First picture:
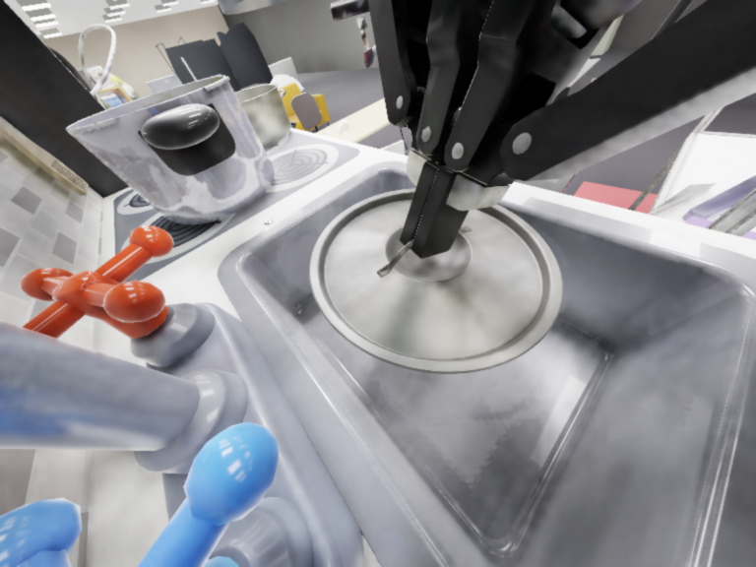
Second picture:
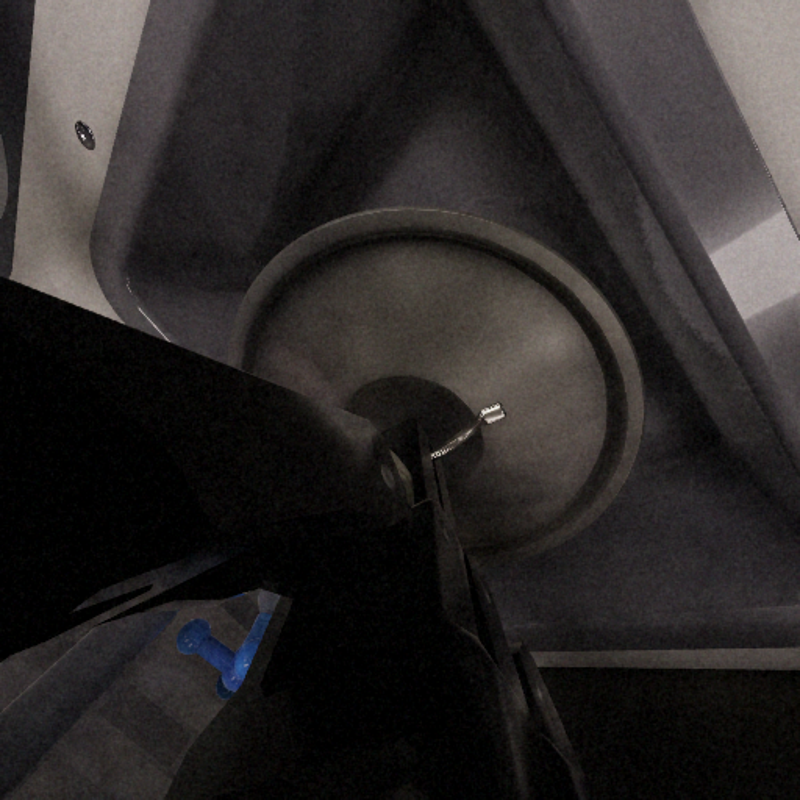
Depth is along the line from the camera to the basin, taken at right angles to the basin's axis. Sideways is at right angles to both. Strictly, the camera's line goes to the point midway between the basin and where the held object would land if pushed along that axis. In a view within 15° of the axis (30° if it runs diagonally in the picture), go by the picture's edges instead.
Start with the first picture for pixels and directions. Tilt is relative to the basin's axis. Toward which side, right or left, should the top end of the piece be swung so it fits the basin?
left
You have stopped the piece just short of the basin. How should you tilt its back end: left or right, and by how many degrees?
Left, 7°
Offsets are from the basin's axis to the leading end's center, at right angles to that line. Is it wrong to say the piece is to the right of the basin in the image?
No
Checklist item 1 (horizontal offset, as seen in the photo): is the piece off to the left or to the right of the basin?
Right
